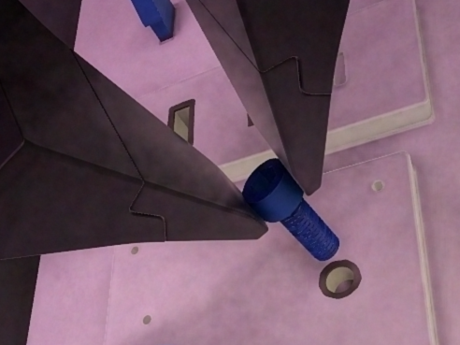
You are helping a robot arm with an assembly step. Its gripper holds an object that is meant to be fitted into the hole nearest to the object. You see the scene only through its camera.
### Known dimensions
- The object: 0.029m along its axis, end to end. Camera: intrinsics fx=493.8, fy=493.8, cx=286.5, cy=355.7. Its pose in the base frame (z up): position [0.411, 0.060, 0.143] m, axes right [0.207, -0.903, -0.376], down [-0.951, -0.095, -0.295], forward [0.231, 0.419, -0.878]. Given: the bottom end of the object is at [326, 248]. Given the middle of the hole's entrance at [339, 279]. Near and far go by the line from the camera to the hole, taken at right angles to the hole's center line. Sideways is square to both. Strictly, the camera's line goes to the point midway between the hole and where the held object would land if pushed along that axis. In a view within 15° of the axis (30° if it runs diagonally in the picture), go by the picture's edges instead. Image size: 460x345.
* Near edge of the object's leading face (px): [332, 257]
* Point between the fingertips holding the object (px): [278, 207]
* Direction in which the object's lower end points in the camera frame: [0.59, 0.40, 0.70]
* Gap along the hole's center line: 13 mm
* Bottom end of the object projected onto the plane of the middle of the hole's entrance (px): [340, 269]

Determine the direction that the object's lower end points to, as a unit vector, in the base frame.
[-0.09, -0.28, -0.96]

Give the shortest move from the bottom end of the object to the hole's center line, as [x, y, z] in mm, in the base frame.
[-3.0, -0.3, 0.0]

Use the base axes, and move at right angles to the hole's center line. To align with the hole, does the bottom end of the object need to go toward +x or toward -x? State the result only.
-x

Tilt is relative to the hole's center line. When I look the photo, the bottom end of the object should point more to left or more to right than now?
left

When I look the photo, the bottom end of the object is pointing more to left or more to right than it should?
right

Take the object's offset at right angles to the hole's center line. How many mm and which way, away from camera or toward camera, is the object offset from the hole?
2 mm away from the camera.

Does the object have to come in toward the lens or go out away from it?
in

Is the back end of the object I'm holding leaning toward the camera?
No.

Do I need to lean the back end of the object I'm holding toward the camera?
Yes.
